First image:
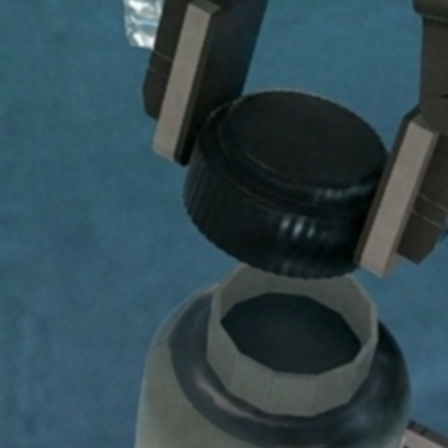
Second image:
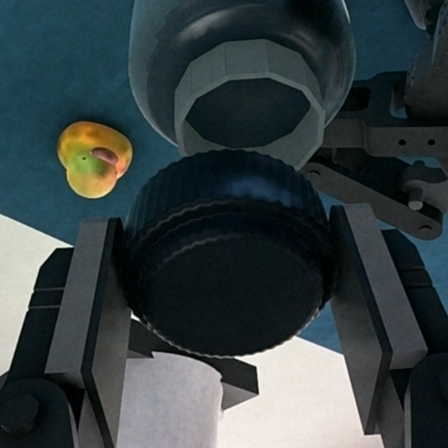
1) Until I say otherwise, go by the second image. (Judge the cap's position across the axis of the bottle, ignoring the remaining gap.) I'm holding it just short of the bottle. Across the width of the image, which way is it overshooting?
To the left.
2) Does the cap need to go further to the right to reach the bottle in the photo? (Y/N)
Y
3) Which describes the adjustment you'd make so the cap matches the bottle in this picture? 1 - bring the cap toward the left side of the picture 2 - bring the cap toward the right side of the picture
2
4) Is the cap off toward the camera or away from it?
away
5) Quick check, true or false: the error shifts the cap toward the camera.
False
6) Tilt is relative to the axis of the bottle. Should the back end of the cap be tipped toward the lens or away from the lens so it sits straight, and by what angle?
Away from the lens, 12°
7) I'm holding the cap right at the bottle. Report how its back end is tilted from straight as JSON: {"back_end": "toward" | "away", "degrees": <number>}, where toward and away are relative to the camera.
{"back_end": "toward", "degrees": 12}
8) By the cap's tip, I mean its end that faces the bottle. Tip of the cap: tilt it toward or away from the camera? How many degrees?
Toward, 12°
